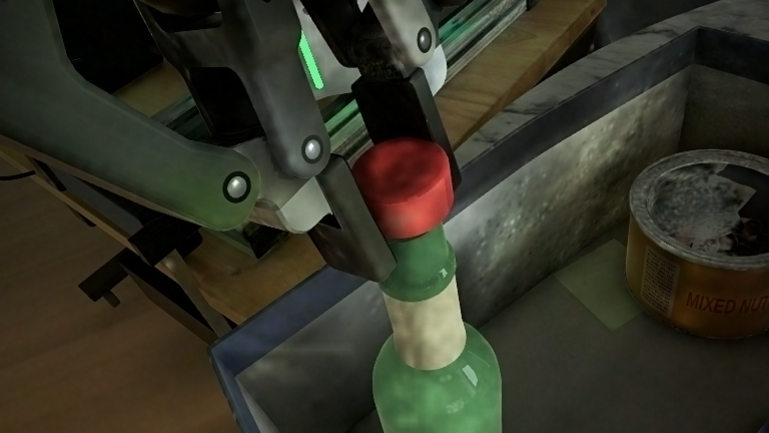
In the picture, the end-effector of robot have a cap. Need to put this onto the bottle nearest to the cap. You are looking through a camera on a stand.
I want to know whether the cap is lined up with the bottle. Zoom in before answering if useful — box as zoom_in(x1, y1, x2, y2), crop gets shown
zoom_in(330, 130, 480, 280)
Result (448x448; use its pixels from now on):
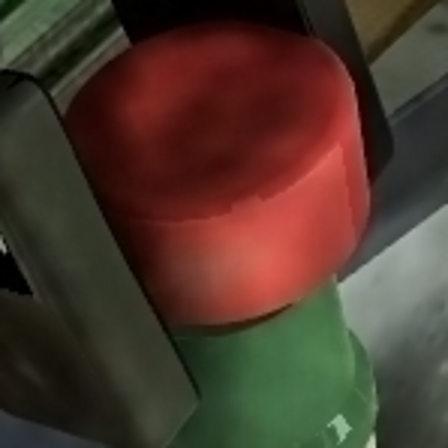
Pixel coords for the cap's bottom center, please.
(226, 218)
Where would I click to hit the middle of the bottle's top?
(214, 255)
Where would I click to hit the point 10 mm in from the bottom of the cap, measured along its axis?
(206, 135)
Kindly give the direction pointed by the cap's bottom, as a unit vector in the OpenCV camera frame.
[0.20, 0.69, 0.70]
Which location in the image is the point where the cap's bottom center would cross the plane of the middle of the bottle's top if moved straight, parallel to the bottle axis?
(235, 251)
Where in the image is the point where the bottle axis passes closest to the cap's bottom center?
(205, 222)
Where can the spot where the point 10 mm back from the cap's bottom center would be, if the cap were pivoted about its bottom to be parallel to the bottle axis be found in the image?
(204, 133)
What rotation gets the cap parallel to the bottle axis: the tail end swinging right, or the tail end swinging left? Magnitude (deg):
Left, 1°
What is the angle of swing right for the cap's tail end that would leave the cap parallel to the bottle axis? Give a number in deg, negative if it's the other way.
-1
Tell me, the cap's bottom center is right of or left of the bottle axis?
Right
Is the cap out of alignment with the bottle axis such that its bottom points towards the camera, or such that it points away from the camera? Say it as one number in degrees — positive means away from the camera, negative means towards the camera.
2
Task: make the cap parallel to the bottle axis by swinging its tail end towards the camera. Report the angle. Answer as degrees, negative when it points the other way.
-2
